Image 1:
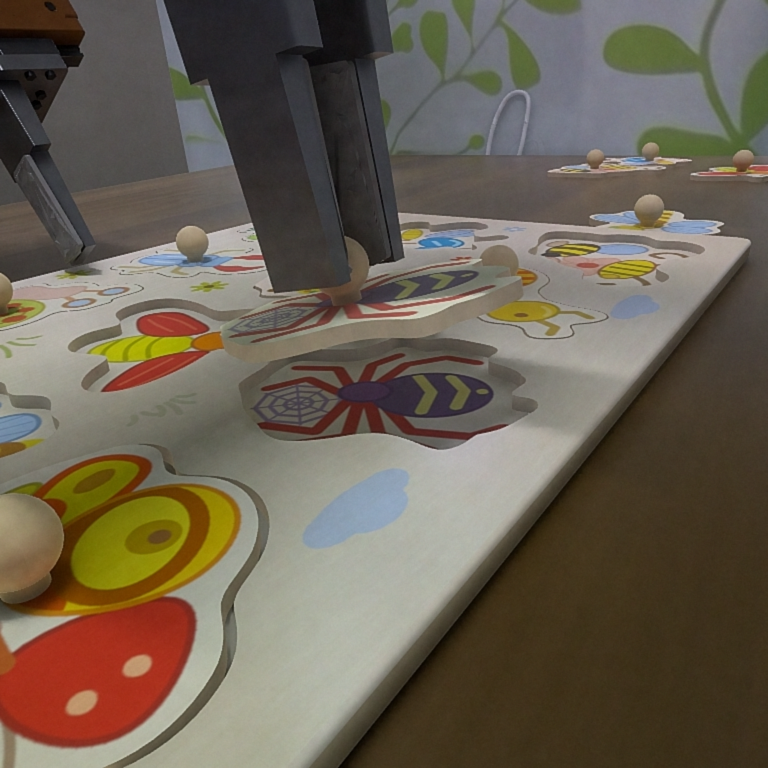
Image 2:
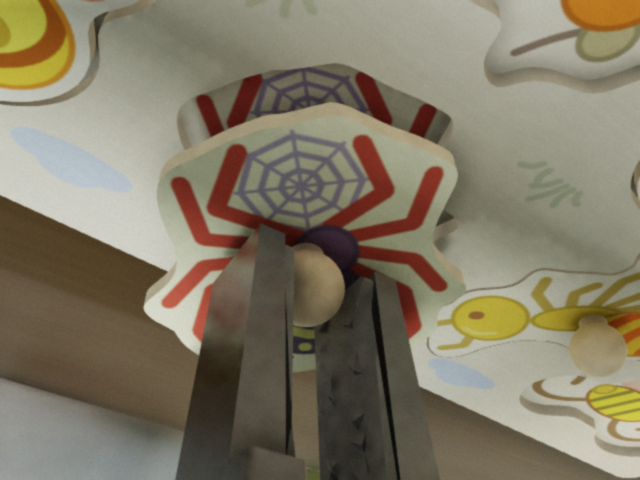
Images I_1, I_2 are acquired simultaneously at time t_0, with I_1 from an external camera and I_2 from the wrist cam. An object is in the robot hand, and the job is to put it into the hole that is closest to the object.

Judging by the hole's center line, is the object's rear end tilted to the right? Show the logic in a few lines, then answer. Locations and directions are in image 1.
Leading end at (369, 313)
10 mm back along its center line: (359, 266)
If it were straight, that would be at (367, 266)
The difference has a component of 7.9 px to the left
At about 4.86 px/mm, that's 7.9 / 4.86 = 1.6 mm
Its rear end leans asin(1.6 / 10) = 9° that way, so its leading end points to the right
=> No
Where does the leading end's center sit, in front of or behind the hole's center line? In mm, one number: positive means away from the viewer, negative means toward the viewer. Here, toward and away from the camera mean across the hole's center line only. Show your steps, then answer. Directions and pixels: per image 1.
Image 1: leading end at (369, 313), hole at (385, 384)
Image 2: leading end at (302, 258), hole at (307, 197)
Let g be the gap along the axis, d the offset away from image 1's camera, and s the offset to the right in image 1
s ≈ -2.4 mm
In image 1 it looks 15.2 mm out along the axis: 0.91 g + 0.41 d = 15.2
In image 2 it looks 0.3 mm across the axis (right is positive): 1.0 d + 0.07 s = 0.3
Solving: g = 16.5 mm, d = 0.5 mm
=> +0.5
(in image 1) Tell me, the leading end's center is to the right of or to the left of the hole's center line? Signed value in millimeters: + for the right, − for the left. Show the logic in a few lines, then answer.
Leading end at (369, 313), hole at (385, 384)
Gap along the axis ≈ 16.5 mm
Pushed straight in, it lands at (374, 384)
Its miss has a component of 11.0 px to the left
Scale that way ≈ 4.51 px/mm
Offset = 11.0 / 4.51 = 2.4 mm
=> -2.4
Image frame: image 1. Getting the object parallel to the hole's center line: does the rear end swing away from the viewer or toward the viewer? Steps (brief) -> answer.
If it were straight, the object would be seen about 72° from end-on
It's seen about 79° from end-on
Its rear end leans 79 - 72 = 7° away from the viewer, so its leading end points toward the viewer
=> Toward
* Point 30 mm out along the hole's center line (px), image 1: (378, 249)
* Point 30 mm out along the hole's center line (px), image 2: (291, 331)
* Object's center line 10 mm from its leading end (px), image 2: (302, 301)
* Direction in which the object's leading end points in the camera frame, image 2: [-0.03, -0.70, 0.72]
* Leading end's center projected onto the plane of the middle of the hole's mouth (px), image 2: (310, 189)
